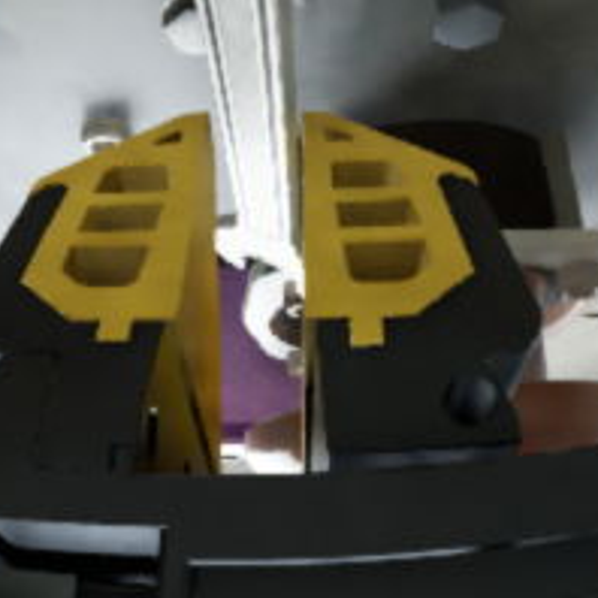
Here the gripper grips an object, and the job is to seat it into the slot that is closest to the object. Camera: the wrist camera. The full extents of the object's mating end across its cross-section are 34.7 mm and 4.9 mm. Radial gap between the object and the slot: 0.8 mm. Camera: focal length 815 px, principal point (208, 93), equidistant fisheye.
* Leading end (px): (273, 275)
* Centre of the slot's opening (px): (257, 430)
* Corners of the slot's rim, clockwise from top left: (215, 422), (300, 422), (300, 437), (214, 437)
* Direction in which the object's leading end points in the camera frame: [0.11, 0.49, 0.86]
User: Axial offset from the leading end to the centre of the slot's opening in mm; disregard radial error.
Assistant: Can't tell exactly when looking along the axis: about 112 to 149 mm. A side view would settle it.
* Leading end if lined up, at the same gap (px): (246, 342)
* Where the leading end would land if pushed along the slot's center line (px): (275, 387)
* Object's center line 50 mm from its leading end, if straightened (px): (272, 194)
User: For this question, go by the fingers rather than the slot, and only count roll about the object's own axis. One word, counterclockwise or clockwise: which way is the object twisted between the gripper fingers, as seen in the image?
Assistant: clockwise
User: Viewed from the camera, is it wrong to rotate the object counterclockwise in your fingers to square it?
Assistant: No
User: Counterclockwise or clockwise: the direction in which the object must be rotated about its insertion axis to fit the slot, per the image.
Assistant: counterclockwise
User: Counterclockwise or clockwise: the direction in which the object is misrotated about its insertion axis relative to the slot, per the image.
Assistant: clockwise
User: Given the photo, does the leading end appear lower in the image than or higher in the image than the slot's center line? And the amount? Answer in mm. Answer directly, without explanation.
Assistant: Higher, 19 mm
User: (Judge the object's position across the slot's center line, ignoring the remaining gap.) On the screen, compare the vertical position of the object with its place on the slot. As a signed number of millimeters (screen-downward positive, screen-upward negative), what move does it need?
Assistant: +19 mm
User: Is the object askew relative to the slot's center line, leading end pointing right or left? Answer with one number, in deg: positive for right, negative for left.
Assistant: 2
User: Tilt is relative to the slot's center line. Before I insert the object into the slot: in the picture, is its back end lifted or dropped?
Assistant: Dropped
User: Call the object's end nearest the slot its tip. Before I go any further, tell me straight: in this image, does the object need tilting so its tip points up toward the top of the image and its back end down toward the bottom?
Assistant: No
